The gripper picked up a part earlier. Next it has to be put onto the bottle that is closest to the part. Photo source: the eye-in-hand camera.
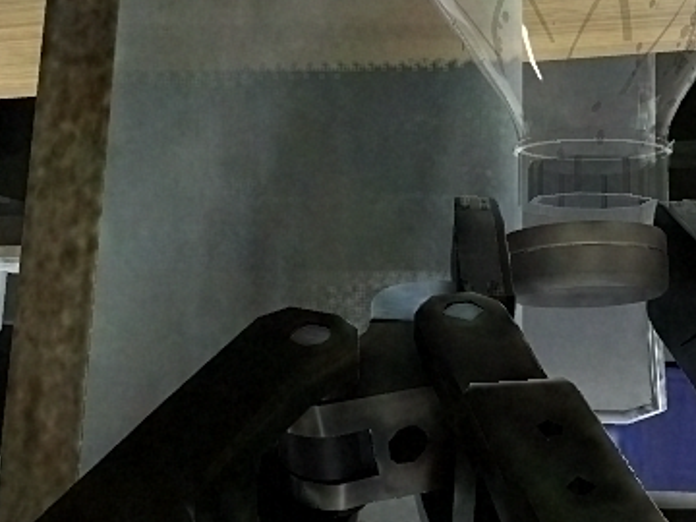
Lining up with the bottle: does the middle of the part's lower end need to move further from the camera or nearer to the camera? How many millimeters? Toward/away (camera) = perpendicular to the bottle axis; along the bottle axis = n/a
Hard to tell from this view: probably between 4.0 mm nearer and 6.0 mm further. I'd look again from closer, or from another side.
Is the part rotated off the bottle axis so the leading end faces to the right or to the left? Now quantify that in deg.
3° left
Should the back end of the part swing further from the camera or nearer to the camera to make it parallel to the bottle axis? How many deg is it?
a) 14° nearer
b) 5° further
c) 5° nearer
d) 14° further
b
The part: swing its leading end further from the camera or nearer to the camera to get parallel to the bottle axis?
Nearer
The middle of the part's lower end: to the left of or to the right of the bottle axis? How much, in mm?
1.9 mm left
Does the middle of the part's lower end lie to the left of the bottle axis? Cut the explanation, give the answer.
Yes
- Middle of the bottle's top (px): [592, 201]
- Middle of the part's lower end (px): [580, 237]
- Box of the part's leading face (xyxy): [498, 219, 665, 253]
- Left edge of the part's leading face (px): [497, 242]
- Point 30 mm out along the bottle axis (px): [594, 392]
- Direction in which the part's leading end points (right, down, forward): [-0.01, -0.95, 0.31]
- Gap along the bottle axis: 6.1 mm
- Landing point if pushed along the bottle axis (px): [580, 199]
